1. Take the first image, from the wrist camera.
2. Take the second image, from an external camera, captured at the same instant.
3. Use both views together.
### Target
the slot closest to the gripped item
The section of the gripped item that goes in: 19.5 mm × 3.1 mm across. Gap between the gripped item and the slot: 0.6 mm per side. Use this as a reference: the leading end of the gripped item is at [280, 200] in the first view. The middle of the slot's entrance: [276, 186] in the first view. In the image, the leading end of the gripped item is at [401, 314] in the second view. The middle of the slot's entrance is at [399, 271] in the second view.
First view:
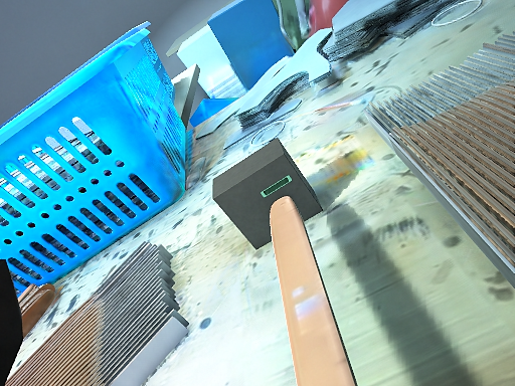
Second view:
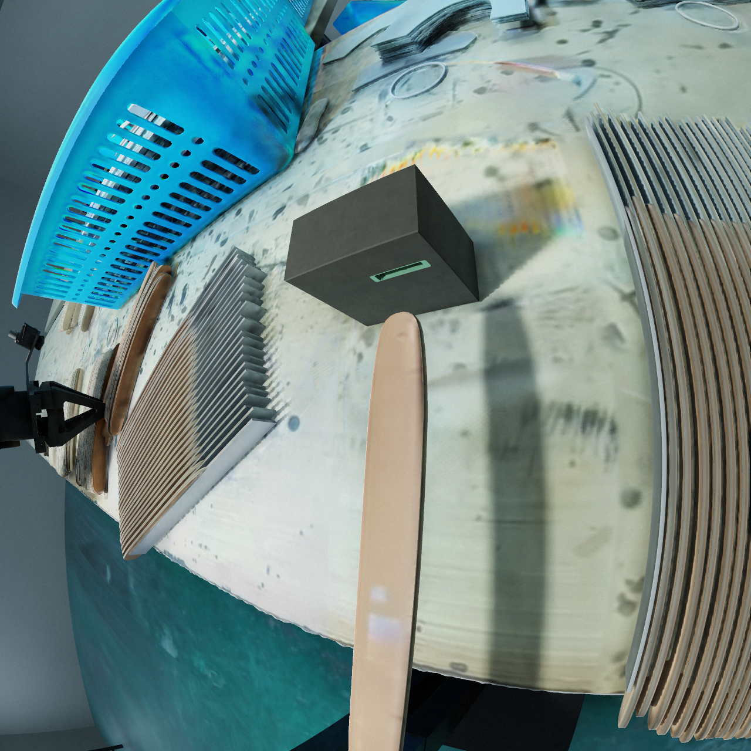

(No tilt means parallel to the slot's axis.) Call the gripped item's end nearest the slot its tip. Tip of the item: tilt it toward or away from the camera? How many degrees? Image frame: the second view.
Toward, 3°

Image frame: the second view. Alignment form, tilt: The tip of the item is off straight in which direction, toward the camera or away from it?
The tip is off straight by 3° away from the camera.

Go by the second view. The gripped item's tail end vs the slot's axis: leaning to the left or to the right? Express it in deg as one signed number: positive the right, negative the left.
-2

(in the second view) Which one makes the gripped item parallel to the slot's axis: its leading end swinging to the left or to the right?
Left

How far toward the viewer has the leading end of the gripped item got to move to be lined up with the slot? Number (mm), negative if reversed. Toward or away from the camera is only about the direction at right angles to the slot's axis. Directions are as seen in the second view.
2

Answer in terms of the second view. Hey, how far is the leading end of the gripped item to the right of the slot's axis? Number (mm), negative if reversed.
1
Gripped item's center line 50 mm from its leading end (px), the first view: [290, 238]
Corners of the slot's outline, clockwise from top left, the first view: [262, 191], [286, 176], [289, 181], [266, 195]
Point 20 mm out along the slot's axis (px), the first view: [280, 199]
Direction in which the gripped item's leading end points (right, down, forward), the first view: [-0.06, -0.43, 0.90]
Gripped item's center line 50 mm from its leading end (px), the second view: [395, 452]
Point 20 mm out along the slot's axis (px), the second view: [399, 319]
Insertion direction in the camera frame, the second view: [0.03, -0.97, 0.26]
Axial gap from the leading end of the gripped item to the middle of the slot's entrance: 17 mm
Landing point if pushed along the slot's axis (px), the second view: [401, 274]
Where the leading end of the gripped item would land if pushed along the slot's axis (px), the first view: [277, 189]
